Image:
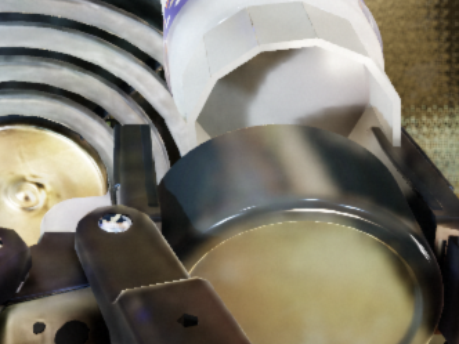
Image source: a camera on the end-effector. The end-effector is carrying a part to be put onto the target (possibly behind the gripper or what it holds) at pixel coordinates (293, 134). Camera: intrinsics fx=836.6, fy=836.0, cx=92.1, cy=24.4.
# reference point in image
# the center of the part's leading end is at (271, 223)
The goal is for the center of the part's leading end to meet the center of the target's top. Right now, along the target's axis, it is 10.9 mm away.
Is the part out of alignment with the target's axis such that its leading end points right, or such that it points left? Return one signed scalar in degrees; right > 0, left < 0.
-0.5

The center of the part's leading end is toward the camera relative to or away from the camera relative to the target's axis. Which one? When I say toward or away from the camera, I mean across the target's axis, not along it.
away

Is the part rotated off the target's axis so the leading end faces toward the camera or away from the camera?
toward

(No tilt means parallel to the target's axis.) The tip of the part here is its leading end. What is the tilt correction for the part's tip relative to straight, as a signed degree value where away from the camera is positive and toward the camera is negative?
+3.8°

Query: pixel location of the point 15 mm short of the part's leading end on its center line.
(288, 286)

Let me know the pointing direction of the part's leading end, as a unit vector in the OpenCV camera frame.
[0.02, -0.47, 0.88]

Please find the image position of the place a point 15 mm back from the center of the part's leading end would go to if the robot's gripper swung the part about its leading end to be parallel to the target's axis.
(285, 281)

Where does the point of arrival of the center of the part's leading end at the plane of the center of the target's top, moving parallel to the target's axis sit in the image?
(263, 187)
